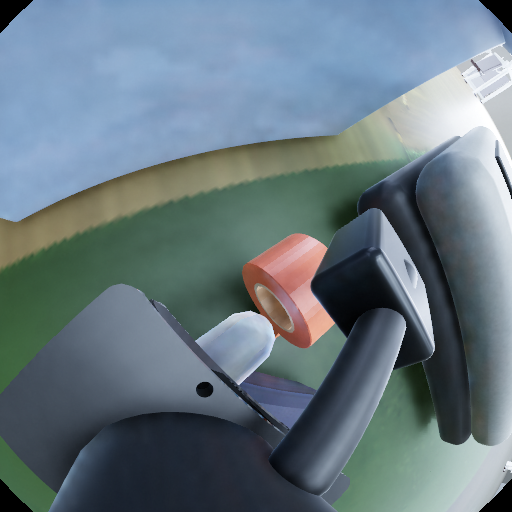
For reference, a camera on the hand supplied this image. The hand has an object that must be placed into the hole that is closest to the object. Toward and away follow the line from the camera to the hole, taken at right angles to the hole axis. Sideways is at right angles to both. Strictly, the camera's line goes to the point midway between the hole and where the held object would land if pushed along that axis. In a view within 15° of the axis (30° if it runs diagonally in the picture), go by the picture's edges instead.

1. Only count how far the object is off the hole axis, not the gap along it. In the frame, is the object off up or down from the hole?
down
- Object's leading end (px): (266, 321)
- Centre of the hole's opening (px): (273, 308)
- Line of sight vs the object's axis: 76.6°
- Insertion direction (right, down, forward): [0.78, -0.51, 0.36]
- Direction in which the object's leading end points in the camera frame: [0.75, -0.55, 0.37]
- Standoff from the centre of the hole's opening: 9.5 mm
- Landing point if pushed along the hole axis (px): (278, 312)
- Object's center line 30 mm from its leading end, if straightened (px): (228, 349)
